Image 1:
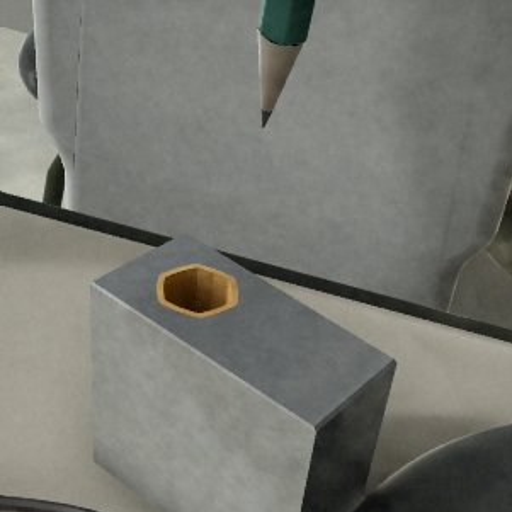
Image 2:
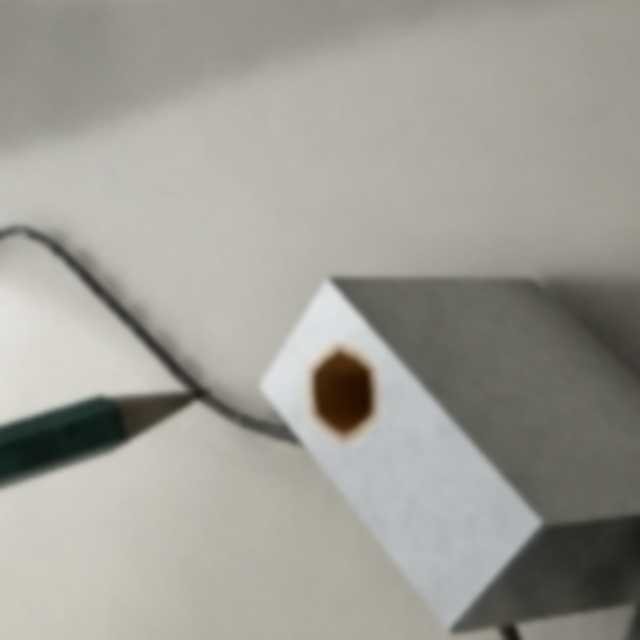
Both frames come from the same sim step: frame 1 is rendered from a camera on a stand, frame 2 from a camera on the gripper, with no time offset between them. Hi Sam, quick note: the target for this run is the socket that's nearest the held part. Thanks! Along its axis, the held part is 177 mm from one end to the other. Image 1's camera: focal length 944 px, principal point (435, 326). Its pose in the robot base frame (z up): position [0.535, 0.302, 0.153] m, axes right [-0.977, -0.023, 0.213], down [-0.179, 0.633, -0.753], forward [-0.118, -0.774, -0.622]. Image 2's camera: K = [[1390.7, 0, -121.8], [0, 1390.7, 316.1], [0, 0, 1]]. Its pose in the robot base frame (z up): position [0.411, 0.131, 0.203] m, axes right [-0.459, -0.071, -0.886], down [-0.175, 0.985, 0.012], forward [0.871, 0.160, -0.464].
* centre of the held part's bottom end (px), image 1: (263, 127)
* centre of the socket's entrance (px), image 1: (197, 289)
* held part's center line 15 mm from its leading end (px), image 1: (278, 48)
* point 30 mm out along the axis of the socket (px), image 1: (208, 139)
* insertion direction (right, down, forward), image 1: [-0.21, 0.75, 0.62]
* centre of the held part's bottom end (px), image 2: (211, 390)
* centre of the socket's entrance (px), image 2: (342, 392)
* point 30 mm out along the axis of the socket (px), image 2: (184, 400)
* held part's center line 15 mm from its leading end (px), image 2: (126, 416)
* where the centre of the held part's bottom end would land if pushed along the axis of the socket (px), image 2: (385, 381)
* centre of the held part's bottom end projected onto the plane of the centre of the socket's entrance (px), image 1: (245, 286)
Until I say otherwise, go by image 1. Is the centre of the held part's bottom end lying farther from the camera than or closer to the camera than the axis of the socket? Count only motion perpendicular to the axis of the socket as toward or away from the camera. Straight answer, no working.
farther
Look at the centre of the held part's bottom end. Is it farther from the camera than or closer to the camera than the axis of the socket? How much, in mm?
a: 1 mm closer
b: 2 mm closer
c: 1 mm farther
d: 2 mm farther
d
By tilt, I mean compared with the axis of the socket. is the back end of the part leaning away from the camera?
no
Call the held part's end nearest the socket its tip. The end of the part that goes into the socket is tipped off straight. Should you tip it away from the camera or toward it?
toward
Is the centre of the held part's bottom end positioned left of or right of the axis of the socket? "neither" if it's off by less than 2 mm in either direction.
right
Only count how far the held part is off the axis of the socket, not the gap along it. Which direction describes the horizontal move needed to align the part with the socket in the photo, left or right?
Left
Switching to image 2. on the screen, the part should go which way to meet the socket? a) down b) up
a
